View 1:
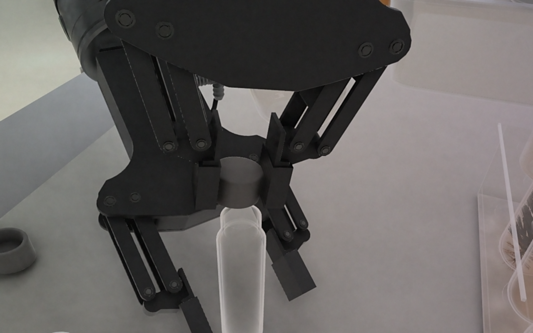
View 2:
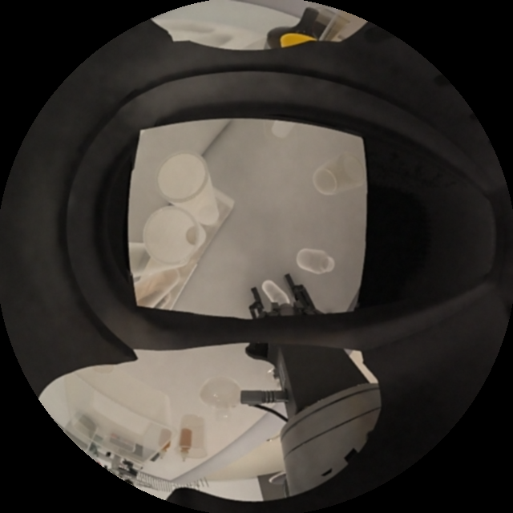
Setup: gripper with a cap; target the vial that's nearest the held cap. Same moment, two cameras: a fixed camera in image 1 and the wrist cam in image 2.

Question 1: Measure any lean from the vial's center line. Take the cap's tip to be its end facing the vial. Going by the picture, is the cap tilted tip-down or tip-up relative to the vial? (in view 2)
tip-up

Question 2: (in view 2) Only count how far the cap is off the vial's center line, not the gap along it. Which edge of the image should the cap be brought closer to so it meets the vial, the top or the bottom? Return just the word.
top

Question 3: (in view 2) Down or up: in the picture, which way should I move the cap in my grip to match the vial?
up

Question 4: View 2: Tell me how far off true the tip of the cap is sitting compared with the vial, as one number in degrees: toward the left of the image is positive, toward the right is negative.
-8°

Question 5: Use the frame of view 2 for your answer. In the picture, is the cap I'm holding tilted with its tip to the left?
No
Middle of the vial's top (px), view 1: [241, 213]
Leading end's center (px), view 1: [234, 194]
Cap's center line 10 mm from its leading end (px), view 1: [237, 173]
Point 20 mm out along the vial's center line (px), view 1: [240, 172]
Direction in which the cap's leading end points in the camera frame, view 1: [-0.15, 0.85, 0.51]
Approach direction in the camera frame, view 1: [-0.03, 0.81, 0.59]
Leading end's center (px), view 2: [284, 310]
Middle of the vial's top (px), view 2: [283, 303]
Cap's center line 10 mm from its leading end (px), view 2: [286, 314]
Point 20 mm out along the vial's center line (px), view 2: [289, 309]
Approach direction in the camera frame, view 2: [-0.17, -0.10, 0.98]
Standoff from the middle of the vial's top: 3.0 mm
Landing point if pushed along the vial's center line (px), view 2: [284, 309]
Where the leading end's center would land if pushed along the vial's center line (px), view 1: [234, 200]

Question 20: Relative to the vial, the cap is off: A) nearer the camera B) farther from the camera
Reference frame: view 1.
B

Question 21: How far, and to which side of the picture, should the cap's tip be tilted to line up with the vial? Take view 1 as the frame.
7° to the right
